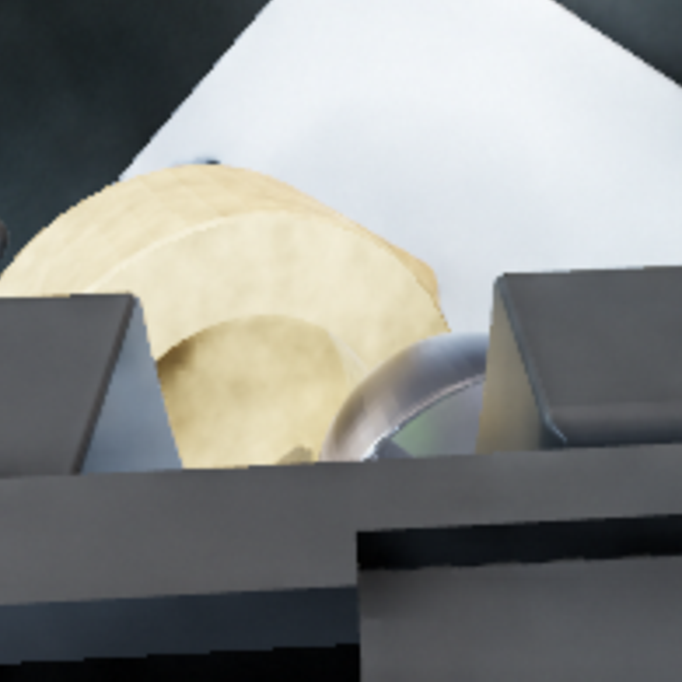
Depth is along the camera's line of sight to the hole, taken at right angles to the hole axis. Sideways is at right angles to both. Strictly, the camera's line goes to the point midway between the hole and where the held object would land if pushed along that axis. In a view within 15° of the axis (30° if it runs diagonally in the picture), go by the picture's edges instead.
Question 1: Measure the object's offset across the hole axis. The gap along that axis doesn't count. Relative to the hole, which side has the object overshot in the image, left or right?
Right
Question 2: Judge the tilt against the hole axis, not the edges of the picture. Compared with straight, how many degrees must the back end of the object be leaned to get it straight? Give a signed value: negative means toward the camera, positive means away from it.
-8°
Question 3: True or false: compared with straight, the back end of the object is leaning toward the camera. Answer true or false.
false
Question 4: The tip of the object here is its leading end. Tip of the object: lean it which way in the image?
Left
